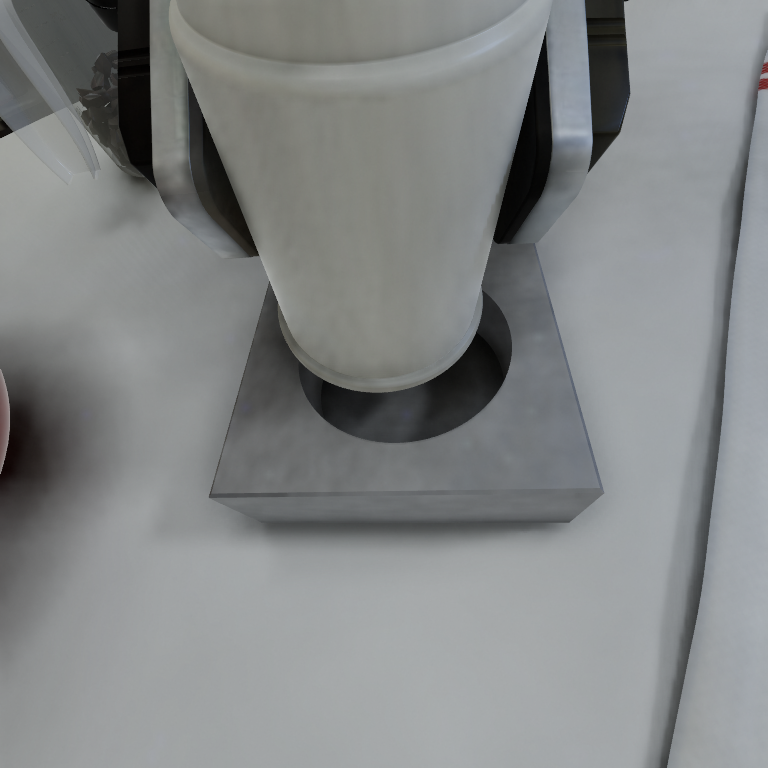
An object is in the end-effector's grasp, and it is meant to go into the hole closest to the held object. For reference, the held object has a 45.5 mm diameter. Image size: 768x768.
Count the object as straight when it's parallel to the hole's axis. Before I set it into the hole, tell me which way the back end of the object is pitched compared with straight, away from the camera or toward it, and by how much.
Toward the camera by 8.7°
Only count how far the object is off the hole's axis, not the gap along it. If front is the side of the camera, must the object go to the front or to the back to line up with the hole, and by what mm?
To the front, 9.1 mm.
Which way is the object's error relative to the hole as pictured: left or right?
Left
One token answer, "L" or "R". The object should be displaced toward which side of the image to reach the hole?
R
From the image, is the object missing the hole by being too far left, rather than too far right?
Yes
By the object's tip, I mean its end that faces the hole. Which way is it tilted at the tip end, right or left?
left
